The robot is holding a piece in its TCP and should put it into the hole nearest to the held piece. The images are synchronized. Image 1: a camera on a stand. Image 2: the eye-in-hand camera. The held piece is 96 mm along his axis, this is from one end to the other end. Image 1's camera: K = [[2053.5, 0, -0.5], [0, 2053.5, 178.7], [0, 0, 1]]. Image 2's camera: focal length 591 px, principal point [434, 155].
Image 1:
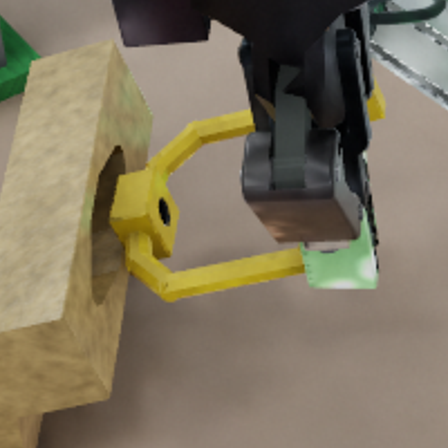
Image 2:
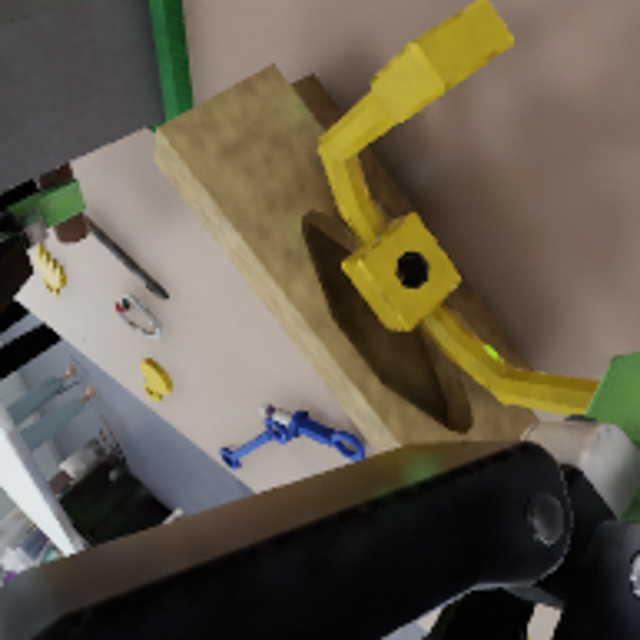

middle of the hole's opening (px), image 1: [108, 222]
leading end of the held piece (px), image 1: [125, 220]
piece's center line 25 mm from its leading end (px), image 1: [186, 207]
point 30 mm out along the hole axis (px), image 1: [184, 204]
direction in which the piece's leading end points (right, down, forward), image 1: [-0.88, 0.21, 0.42]
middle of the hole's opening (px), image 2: [389, 322]
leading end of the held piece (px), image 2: [391, 273]
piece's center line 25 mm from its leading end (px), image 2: [426, 267]
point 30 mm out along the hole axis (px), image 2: [430, 320]
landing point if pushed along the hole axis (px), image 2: [390, 273]
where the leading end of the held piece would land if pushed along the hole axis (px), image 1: [122, 221]
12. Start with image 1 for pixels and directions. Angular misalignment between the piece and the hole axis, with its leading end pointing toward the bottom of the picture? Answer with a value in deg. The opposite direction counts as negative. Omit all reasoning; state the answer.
-1
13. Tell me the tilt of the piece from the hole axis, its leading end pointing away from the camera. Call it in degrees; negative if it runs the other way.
+2
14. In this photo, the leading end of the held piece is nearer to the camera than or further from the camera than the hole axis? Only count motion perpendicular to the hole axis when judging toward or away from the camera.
further
